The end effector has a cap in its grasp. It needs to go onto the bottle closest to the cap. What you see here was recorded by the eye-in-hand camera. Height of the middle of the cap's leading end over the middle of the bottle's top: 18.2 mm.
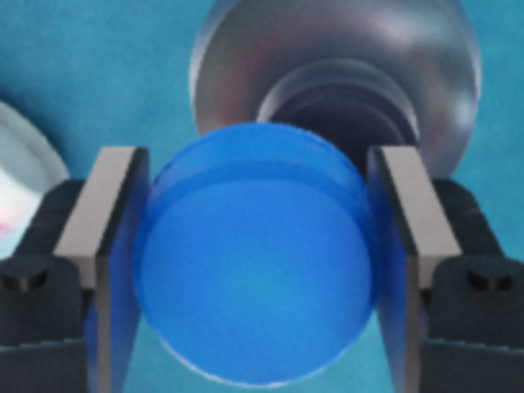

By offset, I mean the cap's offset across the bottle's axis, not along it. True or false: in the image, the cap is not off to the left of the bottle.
False

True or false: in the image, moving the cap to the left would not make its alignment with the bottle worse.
False

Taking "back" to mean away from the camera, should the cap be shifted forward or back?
forward

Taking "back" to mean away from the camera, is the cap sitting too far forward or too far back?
too far back

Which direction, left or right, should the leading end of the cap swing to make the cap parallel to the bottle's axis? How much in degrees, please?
Right, 3 degrees

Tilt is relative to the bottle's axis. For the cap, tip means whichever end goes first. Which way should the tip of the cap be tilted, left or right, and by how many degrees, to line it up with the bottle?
Right, 3 degrees

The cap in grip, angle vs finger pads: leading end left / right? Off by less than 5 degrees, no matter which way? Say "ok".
ok
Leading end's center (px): x=257, y=226
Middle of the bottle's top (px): x=339, y=167
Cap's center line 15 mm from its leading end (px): x=258, y=278
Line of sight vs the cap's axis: 26 degrees
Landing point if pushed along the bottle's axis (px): x=263, y=177
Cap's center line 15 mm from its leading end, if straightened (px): x=252, y=277
